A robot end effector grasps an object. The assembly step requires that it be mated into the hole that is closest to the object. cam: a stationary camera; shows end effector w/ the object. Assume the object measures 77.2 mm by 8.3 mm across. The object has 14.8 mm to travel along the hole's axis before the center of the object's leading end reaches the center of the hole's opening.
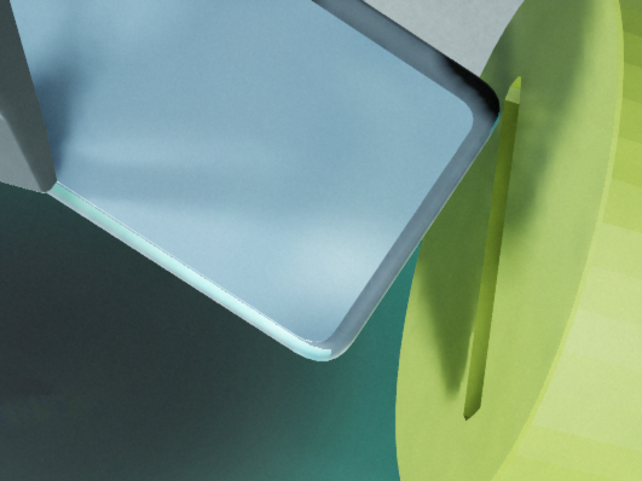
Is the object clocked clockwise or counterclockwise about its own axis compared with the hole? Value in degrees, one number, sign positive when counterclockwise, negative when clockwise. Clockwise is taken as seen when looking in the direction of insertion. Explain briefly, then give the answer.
Across its leading end, its midline runs from [342, 358] to [503, 115]
Matched to the hole, that would run from [341, 359] to [504, 114]
So it's rolled about 1° counterclockwise
So: 1
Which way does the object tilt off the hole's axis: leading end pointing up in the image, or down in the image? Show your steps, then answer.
Leading end at [425, 232]
50 mm back along its center line: [224, 101]
If it were straight, that would be at [194, 167]
The difference has a component of 73.5 px up in the image
At about 4.92 px/mm, that's 73.5 / 4.92 = 14.9 mm
Its rear end leans asin(14.9 / 50) = 17° that way, so its leading end points down in the image
So: Down
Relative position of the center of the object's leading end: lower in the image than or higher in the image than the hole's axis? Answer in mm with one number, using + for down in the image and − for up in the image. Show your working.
Leading end at [425, 232], hole at [493, 243]
Gap along the axis ≈ 14.8 mm
Pushed straight in, it lands at [490, 250]
Its miss has a component of 8.0 px down in the image
Scale that way ≈ 4.73 px/mm
Offset = 8.0 / 4.73 = 1.7 mm
So: 1.7
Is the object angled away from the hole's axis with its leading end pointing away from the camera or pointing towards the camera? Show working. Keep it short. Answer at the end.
If it were straight, the object would be seen about 76° from end-on
It's seen about 92° from end-on
Its rear end leans 92 - 76 = 16° away from the camera, so its leading end points towards the camera
So: Towards
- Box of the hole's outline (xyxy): [464, 78, 520, 418]
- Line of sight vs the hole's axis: 74 deg
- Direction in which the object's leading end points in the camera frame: [0.84, 0.54, 0.07]
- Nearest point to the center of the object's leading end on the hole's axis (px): [428, 225]
